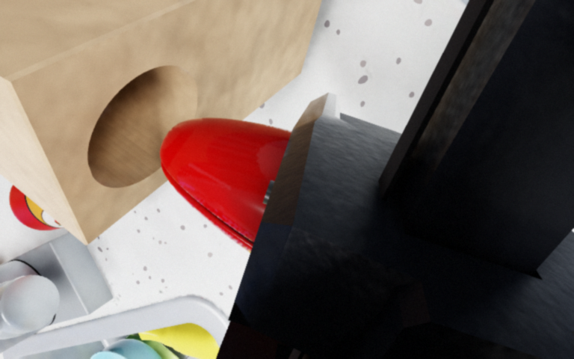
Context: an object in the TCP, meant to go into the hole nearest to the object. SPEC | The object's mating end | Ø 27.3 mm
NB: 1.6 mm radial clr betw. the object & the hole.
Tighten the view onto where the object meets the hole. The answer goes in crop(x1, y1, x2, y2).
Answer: crop(10, 0, 280, 270)
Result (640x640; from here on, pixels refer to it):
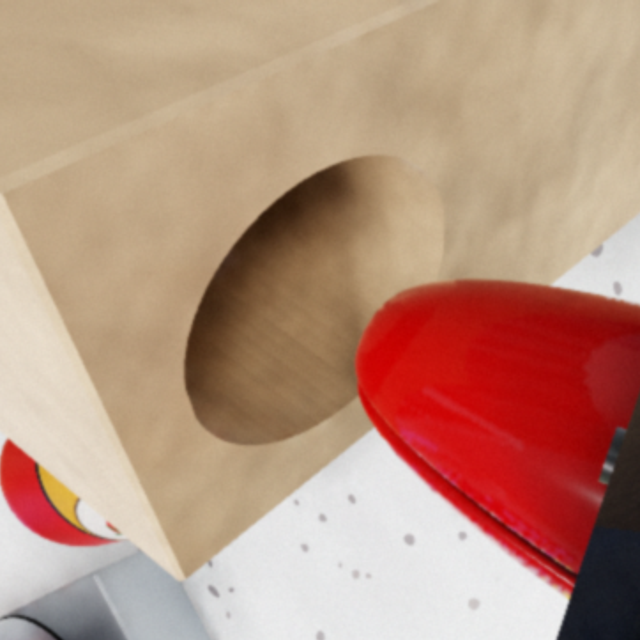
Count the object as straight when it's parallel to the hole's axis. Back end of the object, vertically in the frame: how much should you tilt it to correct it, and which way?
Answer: 10°, down
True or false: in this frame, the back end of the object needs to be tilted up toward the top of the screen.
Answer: False
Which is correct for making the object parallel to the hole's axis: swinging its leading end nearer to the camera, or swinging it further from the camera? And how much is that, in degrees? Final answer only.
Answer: 5° further
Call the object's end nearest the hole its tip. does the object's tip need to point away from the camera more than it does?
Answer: yes
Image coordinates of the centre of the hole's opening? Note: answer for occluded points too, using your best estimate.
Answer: (331, 307)
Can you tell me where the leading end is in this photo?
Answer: (375, 336)
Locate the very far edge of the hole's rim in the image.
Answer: (396, 354)
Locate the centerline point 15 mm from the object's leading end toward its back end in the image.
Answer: (521, 405)
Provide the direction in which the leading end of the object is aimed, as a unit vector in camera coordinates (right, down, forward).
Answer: [-0.90, -0.42, 0.10]
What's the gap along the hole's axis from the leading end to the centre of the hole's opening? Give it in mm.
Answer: 6 mm
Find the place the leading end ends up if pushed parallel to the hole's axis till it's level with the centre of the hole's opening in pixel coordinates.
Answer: (330, 305)
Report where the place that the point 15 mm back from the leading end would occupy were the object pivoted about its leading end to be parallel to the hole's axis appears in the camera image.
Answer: (502, 427)
